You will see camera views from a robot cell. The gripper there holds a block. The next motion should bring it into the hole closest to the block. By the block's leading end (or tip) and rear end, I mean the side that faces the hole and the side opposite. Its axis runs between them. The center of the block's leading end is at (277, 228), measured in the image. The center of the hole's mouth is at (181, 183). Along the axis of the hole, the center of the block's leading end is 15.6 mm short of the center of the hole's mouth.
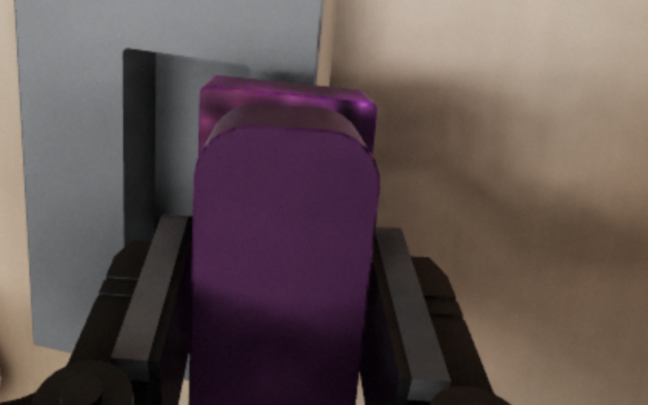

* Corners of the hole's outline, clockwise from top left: (122, 48), (250, 59), (235, 309), (123, 287)
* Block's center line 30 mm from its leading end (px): (277, 296)
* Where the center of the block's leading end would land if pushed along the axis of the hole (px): (290, 204)
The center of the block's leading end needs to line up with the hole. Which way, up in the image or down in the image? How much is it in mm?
Up, 2.7 mm
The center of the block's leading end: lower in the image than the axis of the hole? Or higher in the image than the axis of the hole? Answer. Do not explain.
Lower
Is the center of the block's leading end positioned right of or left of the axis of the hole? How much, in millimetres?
Right, 28.4 mm
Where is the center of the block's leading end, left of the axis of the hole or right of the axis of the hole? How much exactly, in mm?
Right, 28.4 mm
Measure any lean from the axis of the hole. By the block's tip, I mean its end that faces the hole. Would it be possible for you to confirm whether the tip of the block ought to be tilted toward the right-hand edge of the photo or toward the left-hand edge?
It ought to be tilted toward the right-hand edge.
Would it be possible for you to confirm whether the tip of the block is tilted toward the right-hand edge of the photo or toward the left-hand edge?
It is tilted toward the left-hand edge.
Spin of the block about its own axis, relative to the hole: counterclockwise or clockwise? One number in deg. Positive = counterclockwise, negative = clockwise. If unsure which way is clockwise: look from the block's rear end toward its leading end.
1
